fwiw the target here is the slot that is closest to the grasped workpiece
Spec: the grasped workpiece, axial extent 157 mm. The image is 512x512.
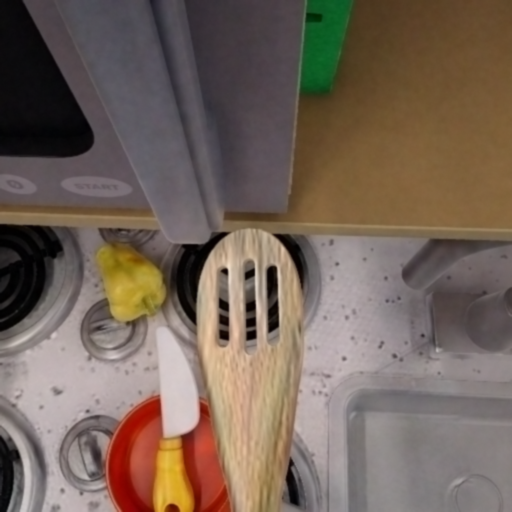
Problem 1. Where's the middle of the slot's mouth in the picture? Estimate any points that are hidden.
(274, 17)
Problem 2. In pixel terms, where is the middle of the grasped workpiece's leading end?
(246, 228)
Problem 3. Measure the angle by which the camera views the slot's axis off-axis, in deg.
44.8
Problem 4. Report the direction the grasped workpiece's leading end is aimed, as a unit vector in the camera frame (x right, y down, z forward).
[-0.03, -0.96, 0.29]
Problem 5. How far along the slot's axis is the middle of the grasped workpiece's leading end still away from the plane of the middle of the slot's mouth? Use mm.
75.0 mm
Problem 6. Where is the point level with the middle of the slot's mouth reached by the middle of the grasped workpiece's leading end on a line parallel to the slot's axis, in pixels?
(242, 35)
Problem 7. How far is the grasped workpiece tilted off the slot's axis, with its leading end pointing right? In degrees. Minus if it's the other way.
0.1
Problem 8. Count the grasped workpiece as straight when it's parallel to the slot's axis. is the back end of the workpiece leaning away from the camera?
yes
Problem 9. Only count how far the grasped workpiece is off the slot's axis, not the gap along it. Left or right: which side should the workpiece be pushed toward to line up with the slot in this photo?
right
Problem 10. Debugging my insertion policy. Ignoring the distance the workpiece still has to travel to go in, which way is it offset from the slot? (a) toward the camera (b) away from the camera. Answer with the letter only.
b
